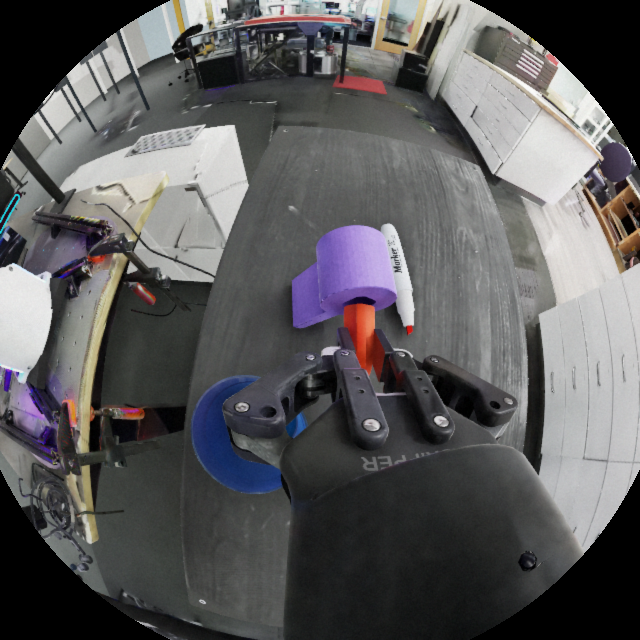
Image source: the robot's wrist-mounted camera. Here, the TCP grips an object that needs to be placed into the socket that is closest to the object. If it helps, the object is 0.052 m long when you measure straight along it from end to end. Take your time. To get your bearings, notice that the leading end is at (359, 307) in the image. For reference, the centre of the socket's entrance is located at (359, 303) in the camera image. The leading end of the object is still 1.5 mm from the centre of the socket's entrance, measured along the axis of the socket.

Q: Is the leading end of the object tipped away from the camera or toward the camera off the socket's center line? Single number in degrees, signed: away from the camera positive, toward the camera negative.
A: 0

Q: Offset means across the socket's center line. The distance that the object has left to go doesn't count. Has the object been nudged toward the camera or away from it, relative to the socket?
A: Away from it

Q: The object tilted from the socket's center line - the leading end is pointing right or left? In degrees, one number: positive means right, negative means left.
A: 6

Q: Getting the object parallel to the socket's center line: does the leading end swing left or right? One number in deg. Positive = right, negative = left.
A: -6

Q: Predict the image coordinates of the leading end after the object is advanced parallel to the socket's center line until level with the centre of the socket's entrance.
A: (359, 305)

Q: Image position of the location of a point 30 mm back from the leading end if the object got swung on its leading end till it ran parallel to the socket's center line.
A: (363, 347)

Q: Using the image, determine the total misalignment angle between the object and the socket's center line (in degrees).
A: 6°
